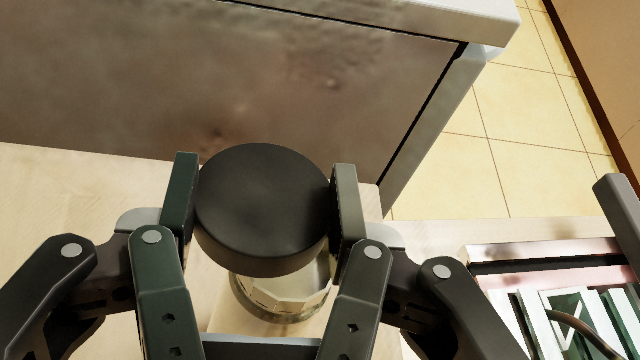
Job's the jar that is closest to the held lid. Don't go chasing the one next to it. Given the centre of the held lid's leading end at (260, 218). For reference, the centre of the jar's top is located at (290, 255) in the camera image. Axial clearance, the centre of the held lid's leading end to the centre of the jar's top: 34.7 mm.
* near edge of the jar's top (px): (273, 298)
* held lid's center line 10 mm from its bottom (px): (264, 201)
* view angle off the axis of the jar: 32°
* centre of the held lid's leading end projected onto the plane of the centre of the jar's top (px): (243, 264)
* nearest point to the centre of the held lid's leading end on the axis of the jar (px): (312, 209)
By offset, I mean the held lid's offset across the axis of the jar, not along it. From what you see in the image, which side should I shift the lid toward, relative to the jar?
The right
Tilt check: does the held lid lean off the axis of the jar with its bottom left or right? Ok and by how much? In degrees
5° right
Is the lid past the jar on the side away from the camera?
No
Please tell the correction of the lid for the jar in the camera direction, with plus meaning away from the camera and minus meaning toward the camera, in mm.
+12 mm
